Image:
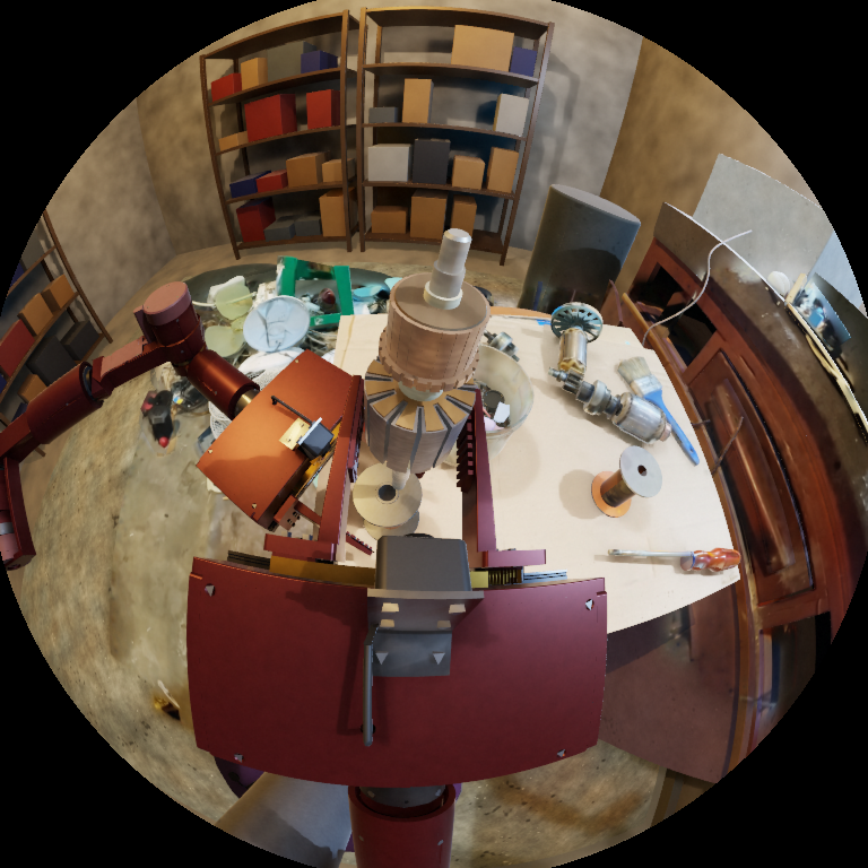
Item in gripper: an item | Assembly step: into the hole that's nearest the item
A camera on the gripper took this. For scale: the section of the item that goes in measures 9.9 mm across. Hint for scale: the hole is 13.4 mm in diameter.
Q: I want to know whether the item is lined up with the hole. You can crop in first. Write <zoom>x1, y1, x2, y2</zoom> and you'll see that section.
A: <zoom>330, 430, 450, 550</zoom>
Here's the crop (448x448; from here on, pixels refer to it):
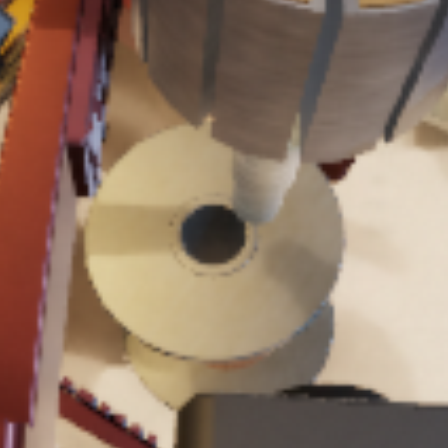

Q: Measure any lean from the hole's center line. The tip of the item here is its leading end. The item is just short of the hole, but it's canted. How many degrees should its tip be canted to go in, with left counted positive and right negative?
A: -5°

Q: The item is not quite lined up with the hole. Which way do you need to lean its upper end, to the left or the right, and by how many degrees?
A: To the left, 5°

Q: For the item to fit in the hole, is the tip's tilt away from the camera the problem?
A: Yes

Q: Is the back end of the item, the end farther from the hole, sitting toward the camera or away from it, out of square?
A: Toward the camera
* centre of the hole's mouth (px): (213, 234)
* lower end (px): (255, 202)
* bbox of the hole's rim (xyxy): [181, 204, 246, 264]
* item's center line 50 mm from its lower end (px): (278, 99)
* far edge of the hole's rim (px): (210, 204)
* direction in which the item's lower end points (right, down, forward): [-0.18, 0.48, 0.86]
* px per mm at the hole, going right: 4.8
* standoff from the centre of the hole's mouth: 15 mm
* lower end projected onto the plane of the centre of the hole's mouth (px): (257, 230)
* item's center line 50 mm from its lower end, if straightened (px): (247, 81)
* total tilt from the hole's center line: 7 degrees
